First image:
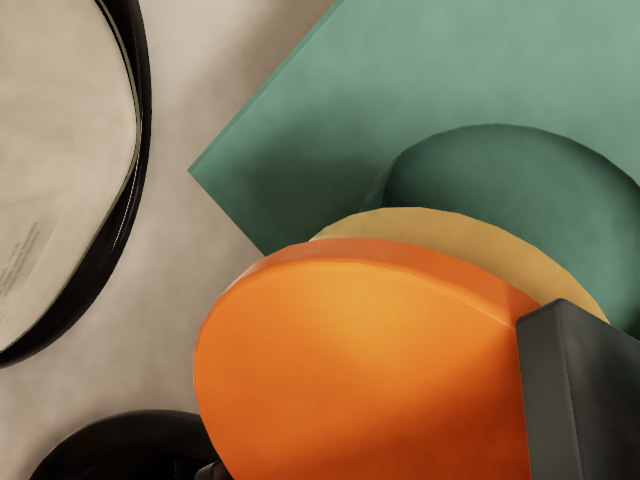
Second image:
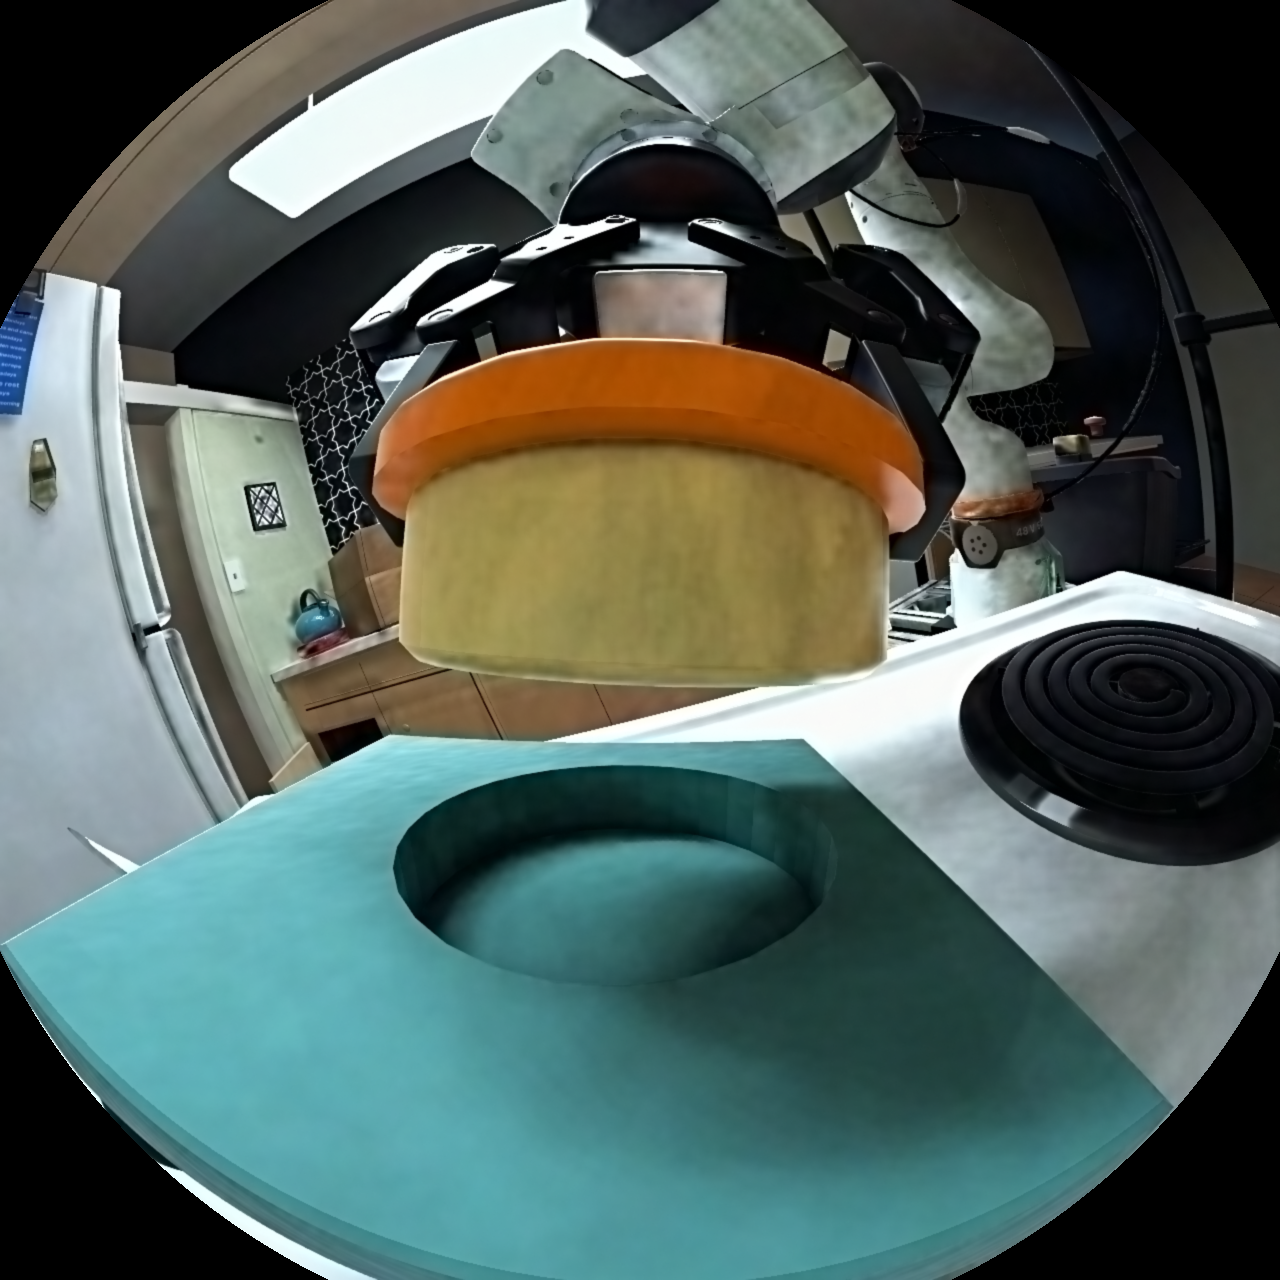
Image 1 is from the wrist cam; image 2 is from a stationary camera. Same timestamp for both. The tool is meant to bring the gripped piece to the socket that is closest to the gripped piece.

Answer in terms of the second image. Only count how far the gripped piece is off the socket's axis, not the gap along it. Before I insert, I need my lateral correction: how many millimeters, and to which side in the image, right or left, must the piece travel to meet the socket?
4.8 mm, left
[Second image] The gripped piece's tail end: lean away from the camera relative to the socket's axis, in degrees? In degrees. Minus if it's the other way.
2.5
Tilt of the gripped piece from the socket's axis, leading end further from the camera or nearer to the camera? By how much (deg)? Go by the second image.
2.5° nearer
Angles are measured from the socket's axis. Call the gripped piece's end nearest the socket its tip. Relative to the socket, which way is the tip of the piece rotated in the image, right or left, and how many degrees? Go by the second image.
Left, 2.9 degrees
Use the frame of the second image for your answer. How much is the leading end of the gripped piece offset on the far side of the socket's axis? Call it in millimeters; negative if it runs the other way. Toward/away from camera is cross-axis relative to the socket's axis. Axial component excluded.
-1.8
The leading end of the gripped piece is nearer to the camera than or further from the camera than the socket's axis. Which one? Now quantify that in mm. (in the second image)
1.8 mm nearer
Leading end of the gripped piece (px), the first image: x=441, y=359
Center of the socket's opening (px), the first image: x=503, y=279
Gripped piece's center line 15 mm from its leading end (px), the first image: x=414, y=411
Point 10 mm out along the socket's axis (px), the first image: x=491, y=302
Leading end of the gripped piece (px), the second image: x=642, y=658
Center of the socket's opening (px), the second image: x=614, y=834
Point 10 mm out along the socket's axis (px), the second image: x=612, y=777
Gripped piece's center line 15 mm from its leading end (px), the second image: x=646, y=556
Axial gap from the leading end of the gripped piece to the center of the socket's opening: 29.0 mm
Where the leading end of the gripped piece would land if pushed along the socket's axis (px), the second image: x=644, y=838
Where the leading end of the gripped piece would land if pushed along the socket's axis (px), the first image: x=482, y=284
